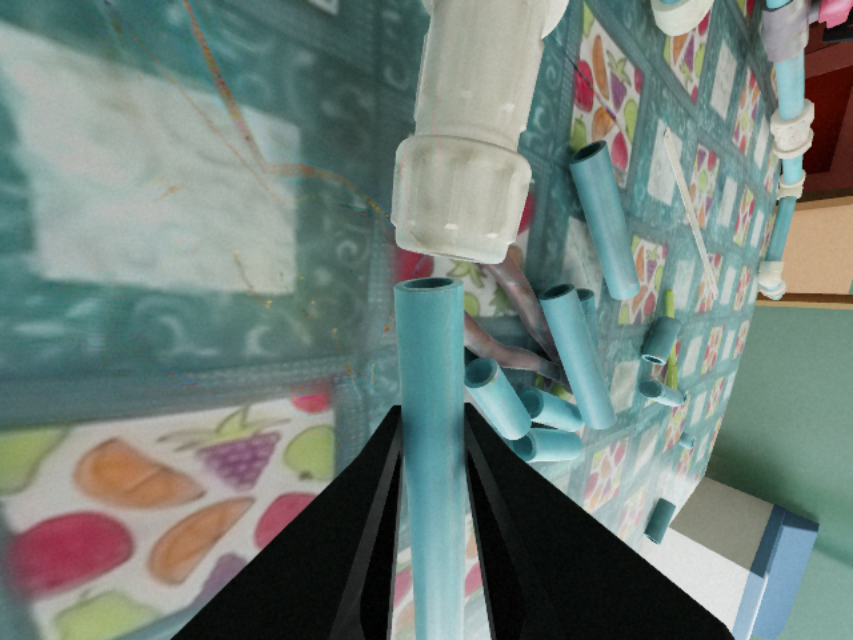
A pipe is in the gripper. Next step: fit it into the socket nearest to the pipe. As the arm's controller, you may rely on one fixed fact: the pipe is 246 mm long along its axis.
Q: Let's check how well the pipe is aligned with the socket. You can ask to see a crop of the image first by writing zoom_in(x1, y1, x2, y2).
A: zoom_in(320, 180, 680, 540)
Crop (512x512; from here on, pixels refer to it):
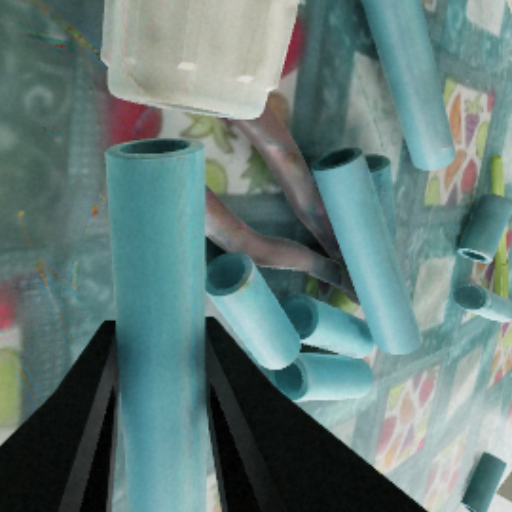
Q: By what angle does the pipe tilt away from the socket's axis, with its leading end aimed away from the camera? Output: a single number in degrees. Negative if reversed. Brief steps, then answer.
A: If it were straight, the pipe would be seen about 92° from end-on
It's seen about 99° from end-on
Its back end leans 99 - 92 = 7° away from the camera, so its leading end points towards the camera
=> -7
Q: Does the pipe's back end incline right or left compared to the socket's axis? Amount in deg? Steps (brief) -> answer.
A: Leading end at (154, 143)
50 mm back along its center line: (161, 349)
If it were straight, that would be at (119, 360)
The difference has a component of 39.5 px right
At about 4.24 px/mm, that's 39.5 / 4.24 = 9.3 mm
Its back end leans asin(9.3 / 50) = 11° that way, so its leading end points left
=> 11° right
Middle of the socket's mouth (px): (183, 108)
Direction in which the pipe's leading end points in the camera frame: [-0.03, -0.96, -0.28]
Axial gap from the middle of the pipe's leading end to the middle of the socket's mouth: 8.6 mm
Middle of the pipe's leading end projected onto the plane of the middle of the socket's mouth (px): (161, 102)
